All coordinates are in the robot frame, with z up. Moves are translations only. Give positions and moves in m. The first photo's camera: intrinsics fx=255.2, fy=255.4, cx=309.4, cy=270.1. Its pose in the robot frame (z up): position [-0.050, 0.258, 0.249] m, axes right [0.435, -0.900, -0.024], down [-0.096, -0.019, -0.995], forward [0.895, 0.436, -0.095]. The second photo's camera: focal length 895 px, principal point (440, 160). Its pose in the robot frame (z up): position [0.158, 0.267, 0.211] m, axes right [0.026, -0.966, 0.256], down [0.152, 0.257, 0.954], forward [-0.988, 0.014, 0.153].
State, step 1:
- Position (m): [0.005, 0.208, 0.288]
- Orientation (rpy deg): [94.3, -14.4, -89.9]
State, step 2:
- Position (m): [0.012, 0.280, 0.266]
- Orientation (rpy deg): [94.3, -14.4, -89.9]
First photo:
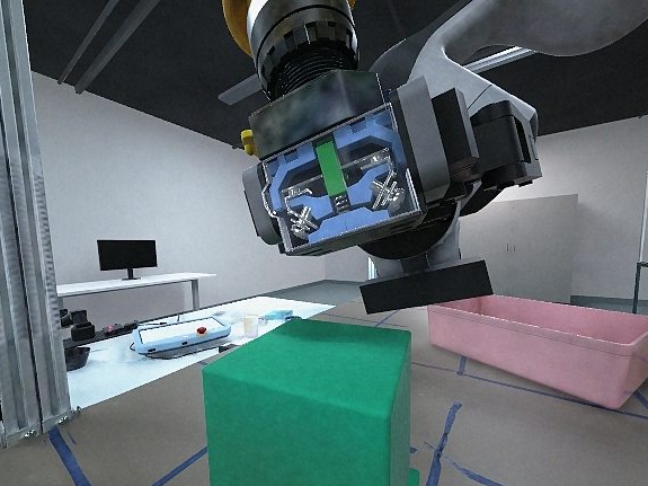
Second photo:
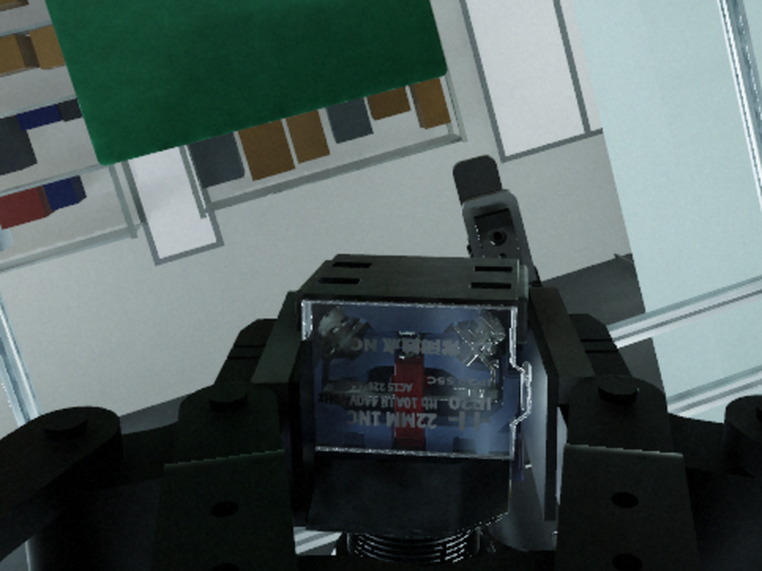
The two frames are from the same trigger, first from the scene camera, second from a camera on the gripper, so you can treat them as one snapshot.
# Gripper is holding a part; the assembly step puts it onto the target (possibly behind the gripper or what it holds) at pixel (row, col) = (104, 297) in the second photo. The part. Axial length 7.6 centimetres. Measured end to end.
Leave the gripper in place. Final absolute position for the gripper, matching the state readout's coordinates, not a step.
[0.012, 0.280, 0.266]
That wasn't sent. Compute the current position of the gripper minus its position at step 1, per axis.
[0.007, 0.072, -0.022]
